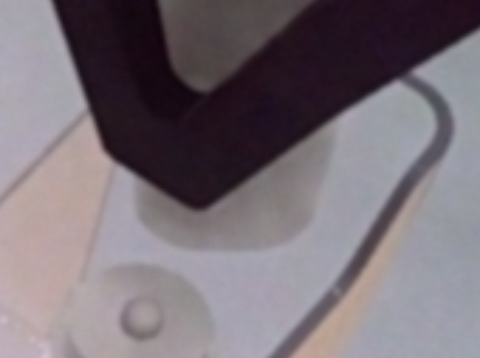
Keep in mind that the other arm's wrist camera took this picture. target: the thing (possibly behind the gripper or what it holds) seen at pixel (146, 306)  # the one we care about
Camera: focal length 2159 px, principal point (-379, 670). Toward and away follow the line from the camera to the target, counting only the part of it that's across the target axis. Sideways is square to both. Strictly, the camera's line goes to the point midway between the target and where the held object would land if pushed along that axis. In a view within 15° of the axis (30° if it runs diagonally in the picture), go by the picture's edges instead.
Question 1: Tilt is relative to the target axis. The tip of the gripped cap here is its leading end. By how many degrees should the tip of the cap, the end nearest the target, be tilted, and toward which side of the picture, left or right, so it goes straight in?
6° to the left

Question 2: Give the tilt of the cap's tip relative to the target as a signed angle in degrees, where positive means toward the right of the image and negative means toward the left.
+6°

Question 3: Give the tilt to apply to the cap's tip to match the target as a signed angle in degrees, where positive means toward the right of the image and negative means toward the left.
-6°

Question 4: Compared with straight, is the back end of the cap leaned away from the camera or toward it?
Away from the camera

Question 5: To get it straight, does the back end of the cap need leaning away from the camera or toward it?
Toward the camera

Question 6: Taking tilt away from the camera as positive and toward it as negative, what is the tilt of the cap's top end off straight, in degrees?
+3°

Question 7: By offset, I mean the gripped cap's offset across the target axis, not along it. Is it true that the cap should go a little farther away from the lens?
No

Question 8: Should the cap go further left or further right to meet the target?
left

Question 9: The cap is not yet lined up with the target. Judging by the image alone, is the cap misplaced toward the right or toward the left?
Toward the right

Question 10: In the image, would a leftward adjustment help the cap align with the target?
Yes
